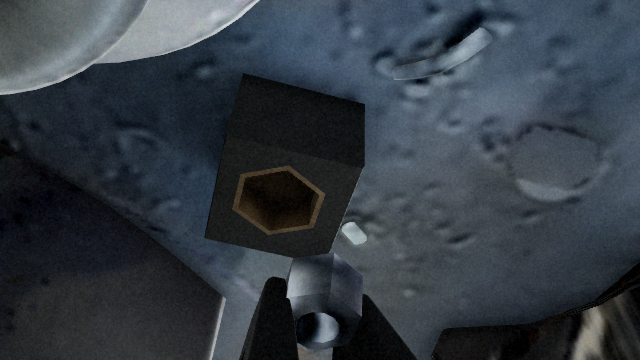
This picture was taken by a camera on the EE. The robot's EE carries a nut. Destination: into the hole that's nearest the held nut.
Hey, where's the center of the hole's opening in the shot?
x=278, y=201
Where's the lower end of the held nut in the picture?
x=322, y=281
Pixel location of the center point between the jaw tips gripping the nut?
x=310, y=305
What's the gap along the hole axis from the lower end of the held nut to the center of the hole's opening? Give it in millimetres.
15 mm
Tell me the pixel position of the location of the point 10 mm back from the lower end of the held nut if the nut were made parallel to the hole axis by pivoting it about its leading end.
x=320, y=321
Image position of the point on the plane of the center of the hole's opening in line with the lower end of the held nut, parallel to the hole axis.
x=326, y=230
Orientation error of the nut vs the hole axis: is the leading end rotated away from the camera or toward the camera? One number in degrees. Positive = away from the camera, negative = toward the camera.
5
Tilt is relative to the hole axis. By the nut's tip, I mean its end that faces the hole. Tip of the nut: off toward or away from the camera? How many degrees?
Away, 5°
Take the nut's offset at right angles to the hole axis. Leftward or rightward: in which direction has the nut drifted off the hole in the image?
Rightward
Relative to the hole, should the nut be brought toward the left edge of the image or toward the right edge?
It should be brought toward the left edge.
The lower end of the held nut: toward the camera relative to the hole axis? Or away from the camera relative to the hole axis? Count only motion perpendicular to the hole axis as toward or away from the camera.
away
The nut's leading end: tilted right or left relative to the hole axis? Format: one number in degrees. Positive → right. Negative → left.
2
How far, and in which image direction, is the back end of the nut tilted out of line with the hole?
2° to the left
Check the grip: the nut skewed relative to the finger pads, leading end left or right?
right
